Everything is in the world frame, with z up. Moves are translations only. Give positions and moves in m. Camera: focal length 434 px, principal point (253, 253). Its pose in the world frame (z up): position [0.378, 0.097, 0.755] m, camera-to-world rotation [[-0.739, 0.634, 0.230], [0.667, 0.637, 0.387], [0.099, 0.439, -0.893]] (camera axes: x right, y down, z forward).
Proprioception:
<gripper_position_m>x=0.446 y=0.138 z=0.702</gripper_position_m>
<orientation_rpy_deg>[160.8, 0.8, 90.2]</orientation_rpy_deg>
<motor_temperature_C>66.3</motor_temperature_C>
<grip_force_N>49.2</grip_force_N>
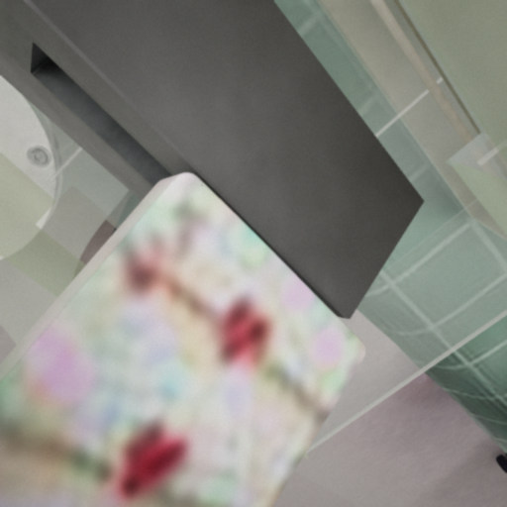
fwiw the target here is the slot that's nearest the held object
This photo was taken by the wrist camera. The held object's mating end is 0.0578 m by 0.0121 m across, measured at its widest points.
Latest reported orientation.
[160.8, 0.8, 90.2]

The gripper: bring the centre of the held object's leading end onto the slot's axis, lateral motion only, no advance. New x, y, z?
x=0.454 y=0.109 z=0.690
